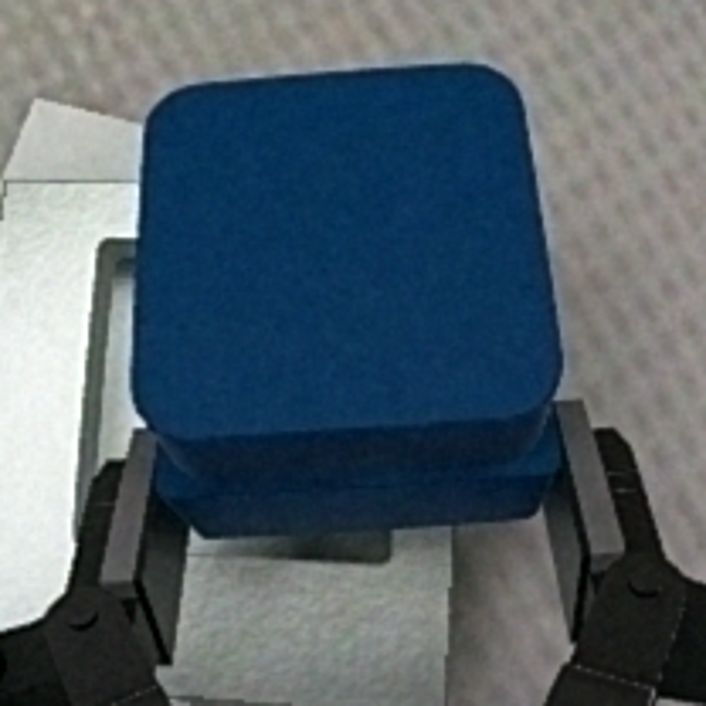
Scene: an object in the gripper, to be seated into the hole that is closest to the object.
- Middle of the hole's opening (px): [237, 397]
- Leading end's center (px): [357, 369]
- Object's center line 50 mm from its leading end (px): [339, 246]
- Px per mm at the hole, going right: 4.7
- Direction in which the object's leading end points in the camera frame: [0.06, 0.42, 0.91]
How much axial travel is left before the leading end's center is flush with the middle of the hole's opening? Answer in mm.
Can't tell exactly when looking along the axis: probably 12 to 35 mm. A side view would help.
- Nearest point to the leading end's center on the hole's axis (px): [225, 385]
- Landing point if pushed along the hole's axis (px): [358, 382]
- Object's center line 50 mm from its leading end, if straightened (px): [353, 317]
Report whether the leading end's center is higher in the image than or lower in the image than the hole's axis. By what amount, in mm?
Higher, 3.1 mm
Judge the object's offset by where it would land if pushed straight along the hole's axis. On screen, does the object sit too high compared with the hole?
Yes
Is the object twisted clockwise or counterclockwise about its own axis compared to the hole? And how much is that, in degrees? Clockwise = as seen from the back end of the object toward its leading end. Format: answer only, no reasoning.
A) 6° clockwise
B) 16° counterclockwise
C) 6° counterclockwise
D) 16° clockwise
C
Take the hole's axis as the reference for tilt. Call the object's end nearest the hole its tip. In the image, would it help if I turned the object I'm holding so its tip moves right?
No
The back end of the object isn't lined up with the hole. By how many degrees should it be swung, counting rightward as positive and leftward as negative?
+2°
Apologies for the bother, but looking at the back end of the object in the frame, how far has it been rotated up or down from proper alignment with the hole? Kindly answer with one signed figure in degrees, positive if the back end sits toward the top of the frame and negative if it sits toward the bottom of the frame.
+13°
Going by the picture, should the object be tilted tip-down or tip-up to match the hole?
tip-up
